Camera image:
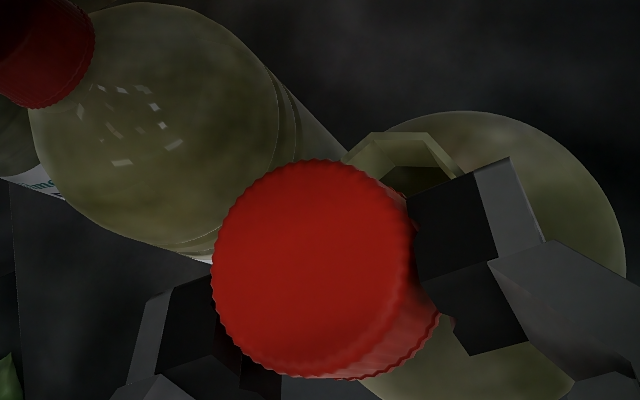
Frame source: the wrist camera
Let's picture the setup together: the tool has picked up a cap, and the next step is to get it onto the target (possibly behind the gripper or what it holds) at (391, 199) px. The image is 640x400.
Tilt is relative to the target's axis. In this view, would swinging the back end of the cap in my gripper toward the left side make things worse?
Yes
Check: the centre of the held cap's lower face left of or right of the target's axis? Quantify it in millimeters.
Left, 6 mm
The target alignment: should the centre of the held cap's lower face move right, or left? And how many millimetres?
Right, 6 mm
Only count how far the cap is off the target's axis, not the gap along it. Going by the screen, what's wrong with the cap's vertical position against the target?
It's low
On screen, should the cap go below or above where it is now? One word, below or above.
above
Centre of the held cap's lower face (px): (351, 278)
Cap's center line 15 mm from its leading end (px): (311, 265)
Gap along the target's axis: 4 mm
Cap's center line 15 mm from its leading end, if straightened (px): (316, 263)
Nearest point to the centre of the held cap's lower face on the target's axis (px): (385, 193)
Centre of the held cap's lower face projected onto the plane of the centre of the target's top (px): (358, 281)
